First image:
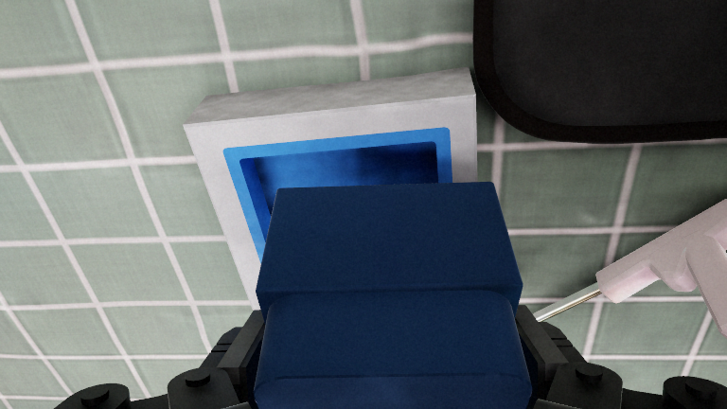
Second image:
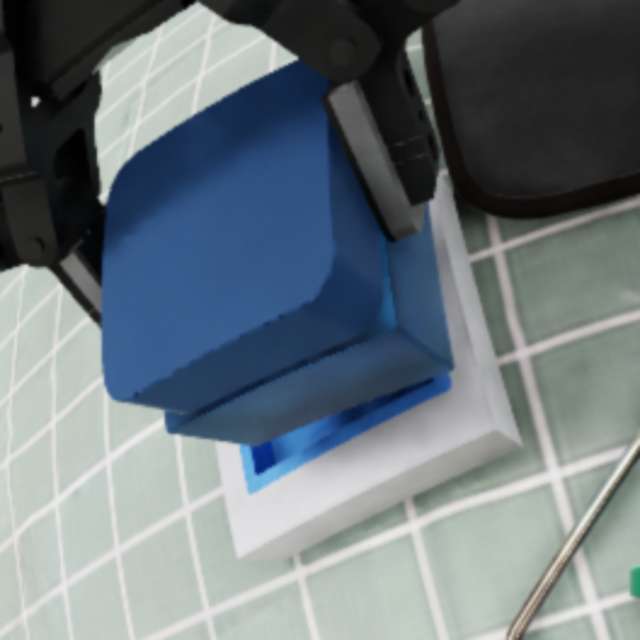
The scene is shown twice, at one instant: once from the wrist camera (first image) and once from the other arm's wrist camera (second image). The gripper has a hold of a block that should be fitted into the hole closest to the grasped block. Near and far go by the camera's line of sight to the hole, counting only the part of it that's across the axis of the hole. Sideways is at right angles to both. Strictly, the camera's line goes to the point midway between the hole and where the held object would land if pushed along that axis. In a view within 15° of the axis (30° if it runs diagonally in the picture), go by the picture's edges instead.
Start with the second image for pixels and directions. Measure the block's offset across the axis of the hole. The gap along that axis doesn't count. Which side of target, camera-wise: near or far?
Near.
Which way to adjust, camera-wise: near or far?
Far.
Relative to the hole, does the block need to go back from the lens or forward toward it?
Back from the lens, 9.5 mm.
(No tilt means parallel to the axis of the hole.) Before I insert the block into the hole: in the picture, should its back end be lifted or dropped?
Lifted
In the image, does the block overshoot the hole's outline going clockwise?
Yes.
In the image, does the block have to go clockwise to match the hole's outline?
No.
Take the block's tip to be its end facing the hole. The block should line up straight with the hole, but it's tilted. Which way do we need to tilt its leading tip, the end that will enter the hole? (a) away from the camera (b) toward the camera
b
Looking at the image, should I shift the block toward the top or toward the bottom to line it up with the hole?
Shift it toward the bottom of the image.
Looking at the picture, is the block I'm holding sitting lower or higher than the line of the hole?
higher
